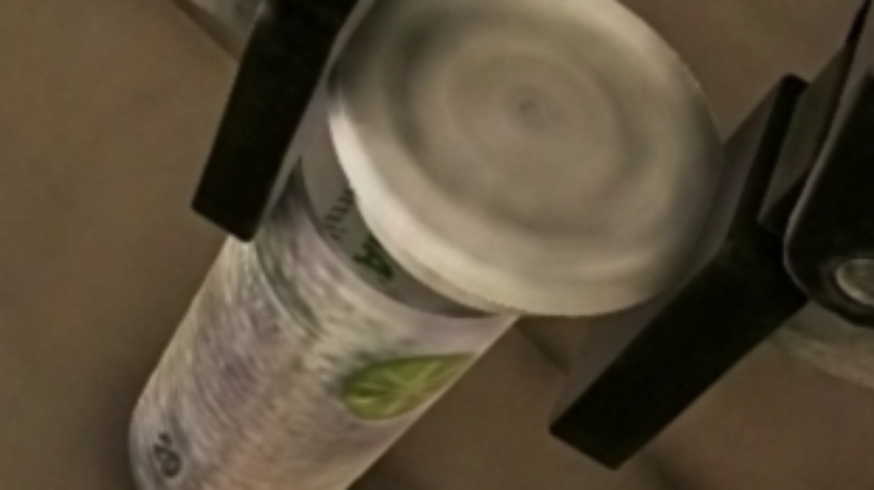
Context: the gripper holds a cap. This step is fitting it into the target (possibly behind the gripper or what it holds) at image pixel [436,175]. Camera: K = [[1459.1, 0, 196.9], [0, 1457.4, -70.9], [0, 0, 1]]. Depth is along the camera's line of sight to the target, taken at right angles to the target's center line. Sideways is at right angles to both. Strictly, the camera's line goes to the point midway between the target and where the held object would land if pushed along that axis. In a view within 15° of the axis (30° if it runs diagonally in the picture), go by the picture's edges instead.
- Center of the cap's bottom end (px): (491, 176)
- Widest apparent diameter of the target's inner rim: 289 px
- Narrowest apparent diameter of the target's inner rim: 225 px
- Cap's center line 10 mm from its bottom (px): (529, 116)
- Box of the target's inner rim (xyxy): [299, 57, 568, 308]
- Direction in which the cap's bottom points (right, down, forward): [-0.18, 0.64, 0.74]
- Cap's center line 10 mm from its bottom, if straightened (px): (536, 120)
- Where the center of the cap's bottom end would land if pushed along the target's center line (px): (450, 226)

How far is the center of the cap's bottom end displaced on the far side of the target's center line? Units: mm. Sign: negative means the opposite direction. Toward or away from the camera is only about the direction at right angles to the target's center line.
-3.8

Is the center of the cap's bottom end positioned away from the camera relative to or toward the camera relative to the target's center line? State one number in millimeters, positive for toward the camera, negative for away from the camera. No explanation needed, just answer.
3.8

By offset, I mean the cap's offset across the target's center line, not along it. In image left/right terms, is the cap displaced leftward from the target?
No

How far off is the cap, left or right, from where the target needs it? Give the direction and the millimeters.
4.1 mm right
